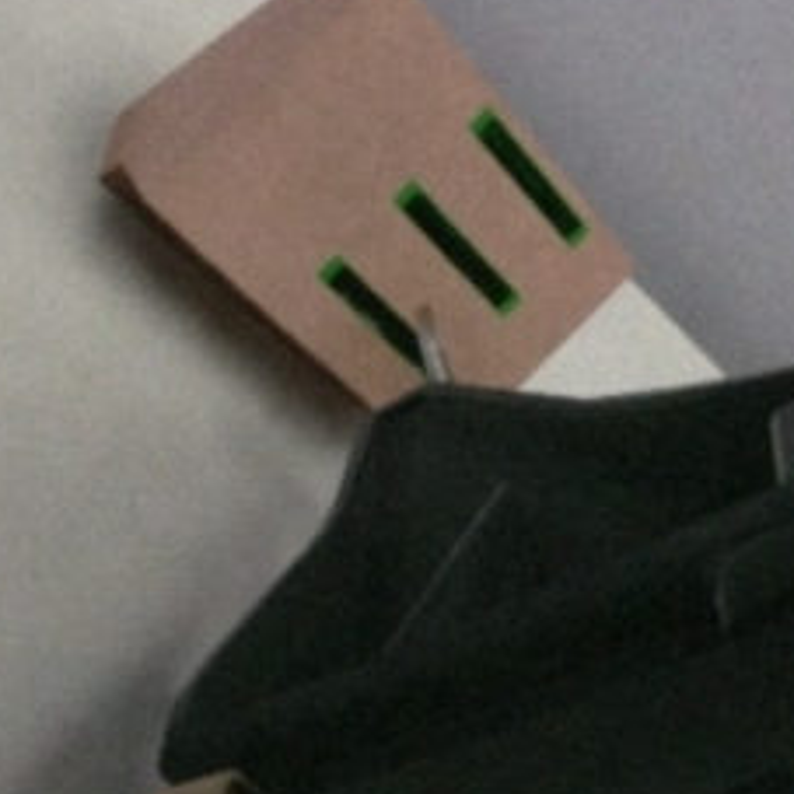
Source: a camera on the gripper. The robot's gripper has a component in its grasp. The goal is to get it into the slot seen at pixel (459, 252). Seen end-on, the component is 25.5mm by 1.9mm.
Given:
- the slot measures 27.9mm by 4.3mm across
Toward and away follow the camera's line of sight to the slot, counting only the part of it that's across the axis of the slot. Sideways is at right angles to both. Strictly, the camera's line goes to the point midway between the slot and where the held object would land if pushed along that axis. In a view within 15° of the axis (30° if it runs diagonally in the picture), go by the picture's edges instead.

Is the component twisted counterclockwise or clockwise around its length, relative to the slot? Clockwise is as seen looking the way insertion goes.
clockwise
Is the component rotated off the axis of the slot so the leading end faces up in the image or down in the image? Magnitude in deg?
up, 17°
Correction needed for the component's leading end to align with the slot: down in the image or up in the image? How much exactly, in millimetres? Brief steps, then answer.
Leading end at [440, 354], slot at [459, 252]
Gap along the axis ≈ 8.2 mm
Pushed straight in, it lands at [420, 333]
Its miss has a component of 86.1 px down in the image
Scale that way ≈ 6.02 px/mm
Offset = 86.1 / 6.02 = 14.3 mm
So: up, 14.3 mm
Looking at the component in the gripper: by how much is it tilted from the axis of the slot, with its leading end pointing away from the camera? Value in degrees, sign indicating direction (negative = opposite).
12
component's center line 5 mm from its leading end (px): [442, 370]
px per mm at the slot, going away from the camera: 5.0
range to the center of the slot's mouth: 20.3 cm
